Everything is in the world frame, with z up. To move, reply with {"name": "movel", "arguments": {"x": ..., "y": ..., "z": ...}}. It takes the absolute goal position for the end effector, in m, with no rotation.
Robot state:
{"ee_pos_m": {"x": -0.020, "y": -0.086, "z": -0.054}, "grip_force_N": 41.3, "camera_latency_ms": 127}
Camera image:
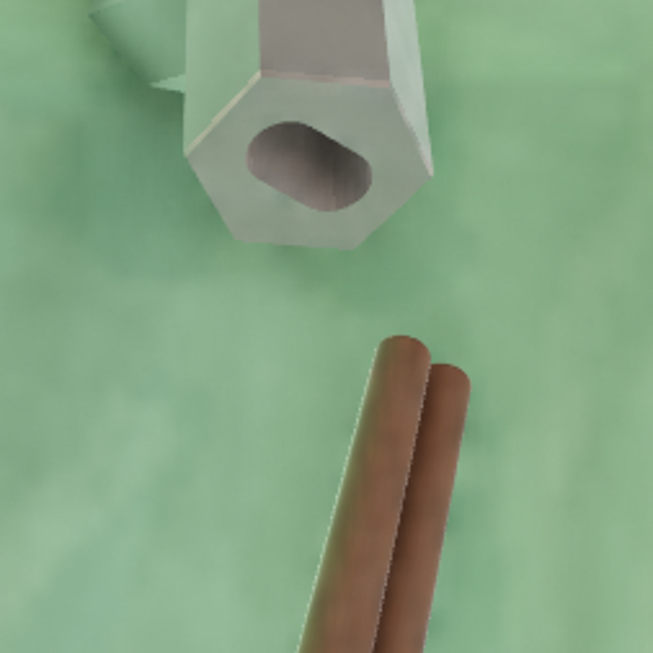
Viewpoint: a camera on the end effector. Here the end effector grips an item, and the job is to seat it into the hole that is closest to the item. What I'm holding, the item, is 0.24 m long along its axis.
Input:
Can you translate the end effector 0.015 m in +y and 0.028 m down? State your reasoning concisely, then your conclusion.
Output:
Now at {"x": -0.020, "y": -0.086, "z": -0.054}
Move by {"x": 0.000, "y": 0.015, "z": -0.028}
x: -0.020 + 0.000 = -0.020
y: -0.086 + 0.015 = -0.071
z: -0.054 - 0.028 = -0.082
So: {"name": "movel", "arguments": {"x": -0.020, "y": -0.071, "z": -0.082}}
